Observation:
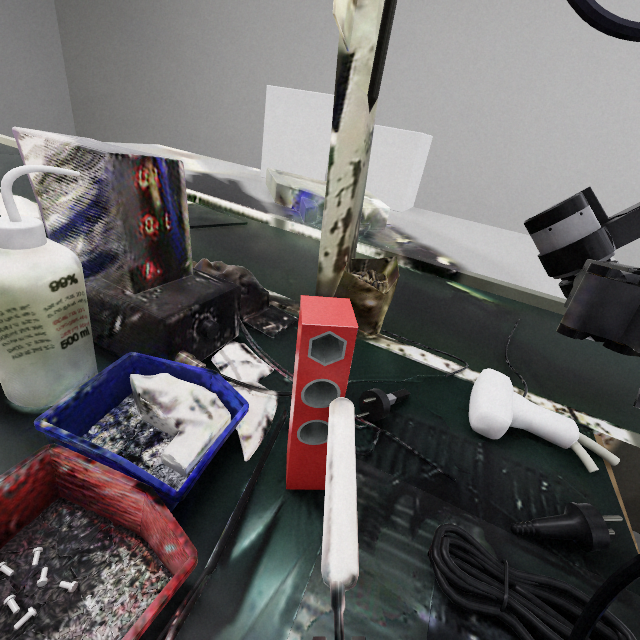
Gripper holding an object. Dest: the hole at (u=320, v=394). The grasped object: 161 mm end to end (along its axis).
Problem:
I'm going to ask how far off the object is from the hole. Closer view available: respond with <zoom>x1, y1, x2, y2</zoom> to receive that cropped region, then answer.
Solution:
<zoom>300, 340, 450, 490</zoom>
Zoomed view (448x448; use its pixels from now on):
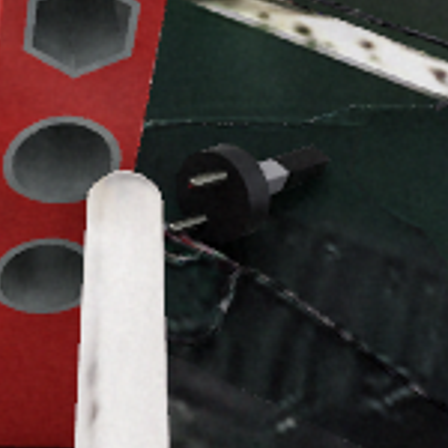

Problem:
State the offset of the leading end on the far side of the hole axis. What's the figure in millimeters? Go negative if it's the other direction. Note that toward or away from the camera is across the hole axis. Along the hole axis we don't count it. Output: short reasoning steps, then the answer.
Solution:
Leading end at (124, 191), hole at (61, 162)
Gap along the axis ≈ 0.6 mm
Pushed straight in, it lands at (123, 189)
Its miss has a component of 35.2 px away from the camera
Scale that way ≈ 3.28 px/mm
Offset = 35.2 / 3.28 = 10.7 mm
Answer: 10.7

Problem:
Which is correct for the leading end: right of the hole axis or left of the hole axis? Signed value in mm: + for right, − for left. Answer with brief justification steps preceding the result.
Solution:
Leading end at (124, 191), hole at (61, 162)
Gap along the axis ≈ 0.6 mm
Pushed straight in, it lands at (123, 189)
Its miss has a component of 58.0 px right
Scale that way ≈ 4.37 px/mm
Offset = 58.0 / 4.37 = 13.3 mm
Answer: 13.3

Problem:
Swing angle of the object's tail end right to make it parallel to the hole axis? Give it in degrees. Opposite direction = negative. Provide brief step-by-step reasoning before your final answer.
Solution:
Leading end at (124, 191)
50 mm back along its center line: (124, 383)
If it were straight, that would be at (155, 379)
The difference has a component of 31.9 px left
At about 5.29 px/mm, that's 31.9 / 5.29 = 6.0 mm
Its tail end leans asin(6.0 / 50) = 7° that way, so its leading end points right
Answer: 7

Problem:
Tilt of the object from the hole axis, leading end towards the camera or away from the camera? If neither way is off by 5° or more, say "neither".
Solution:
neither

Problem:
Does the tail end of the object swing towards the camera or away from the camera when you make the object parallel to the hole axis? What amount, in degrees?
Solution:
towards, 1°
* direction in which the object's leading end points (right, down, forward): [0.05, -0.52, 0.85]
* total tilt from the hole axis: 7°
